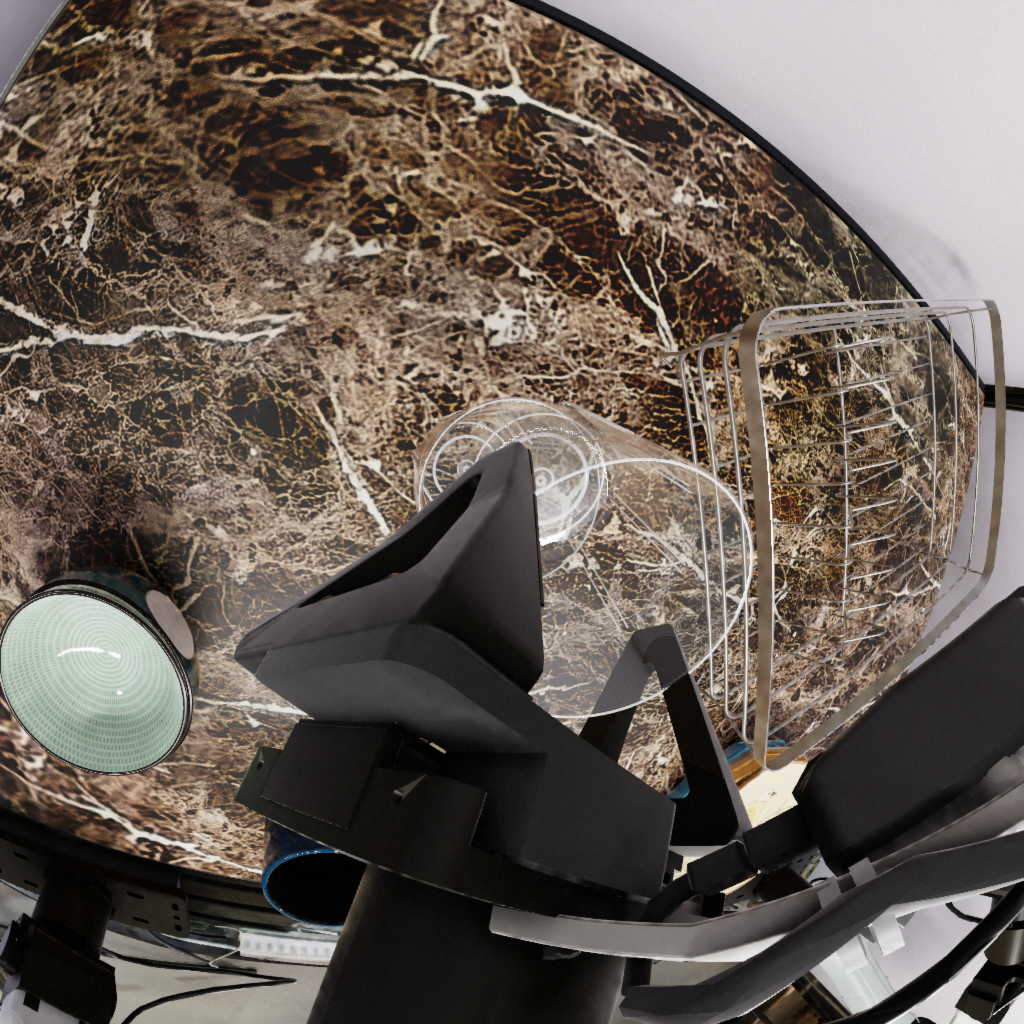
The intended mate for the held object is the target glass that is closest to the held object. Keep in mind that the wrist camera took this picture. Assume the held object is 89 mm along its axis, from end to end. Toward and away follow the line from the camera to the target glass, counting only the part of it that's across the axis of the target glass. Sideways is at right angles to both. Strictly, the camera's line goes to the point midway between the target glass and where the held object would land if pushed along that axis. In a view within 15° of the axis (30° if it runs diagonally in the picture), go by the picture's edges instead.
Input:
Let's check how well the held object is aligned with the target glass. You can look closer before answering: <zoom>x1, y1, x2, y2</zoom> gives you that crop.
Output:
<zoom>340, 240, 790, 690</zoom>
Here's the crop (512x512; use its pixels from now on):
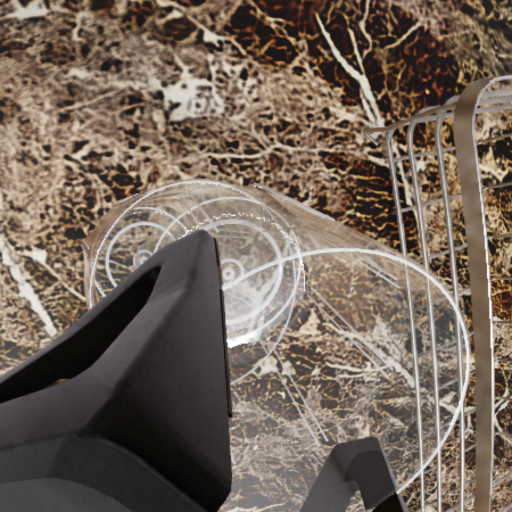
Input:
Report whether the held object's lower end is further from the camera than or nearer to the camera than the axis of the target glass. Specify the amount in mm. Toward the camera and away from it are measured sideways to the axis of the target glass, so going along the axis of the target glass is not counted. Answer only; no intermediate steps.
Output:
further, 1 mm
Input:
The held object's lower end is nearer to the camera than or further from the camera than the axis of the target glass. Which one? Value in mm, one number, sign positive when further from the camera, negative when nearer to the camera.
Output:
1
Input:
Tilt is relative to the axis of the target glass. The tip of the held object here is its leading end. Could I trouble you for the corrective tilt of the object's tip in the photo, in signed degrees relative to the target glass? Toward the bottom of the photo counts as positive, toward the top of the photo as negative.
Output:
+15°
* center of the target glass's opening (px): (198, 291)
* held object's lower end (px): (227, 271)
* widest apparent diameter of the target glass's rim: 210 px
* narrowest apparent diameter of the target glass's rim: 195 px
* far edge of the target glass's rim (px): (282, 329)
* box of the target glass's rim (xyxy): [94, 184, 292, 390]
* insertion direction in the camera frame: [-0.32, -0.21, 0.92]
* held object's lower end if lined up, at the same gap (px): (210, 297)
